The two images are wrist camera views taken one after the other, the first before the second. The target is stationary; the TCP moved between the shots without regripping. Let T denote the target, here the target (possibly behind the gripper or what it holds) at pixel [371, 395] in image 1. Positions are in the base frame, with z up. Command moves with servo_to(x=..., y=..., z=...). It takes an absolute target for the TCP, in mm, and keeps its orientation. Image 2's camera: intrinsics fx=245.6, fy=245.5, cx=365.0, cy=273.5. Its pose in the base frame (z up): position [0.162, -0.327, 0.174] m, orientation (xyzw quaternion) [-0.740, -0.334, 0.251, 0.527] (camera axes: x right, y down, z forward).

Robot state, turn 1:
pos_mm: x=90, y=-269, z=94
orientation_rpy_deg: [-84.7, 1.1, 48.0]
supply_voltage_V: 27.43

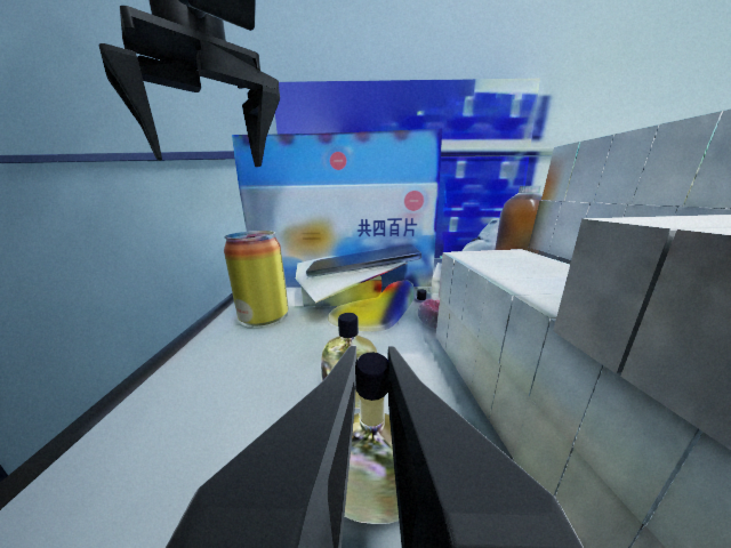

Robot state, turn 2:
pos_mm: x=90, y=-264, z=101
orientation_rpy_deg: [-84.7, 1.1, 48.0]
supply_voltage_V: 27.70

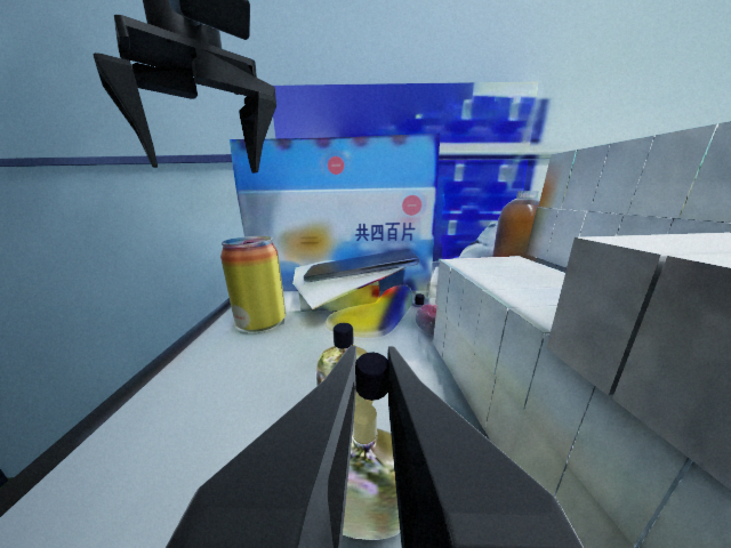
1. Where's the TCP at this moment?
x=90, y=-264, z=101
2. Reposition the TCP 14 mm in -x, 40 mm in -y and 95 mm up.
servo_to(x=76, y=-304, z=196)
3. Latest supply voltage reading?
27.70 V
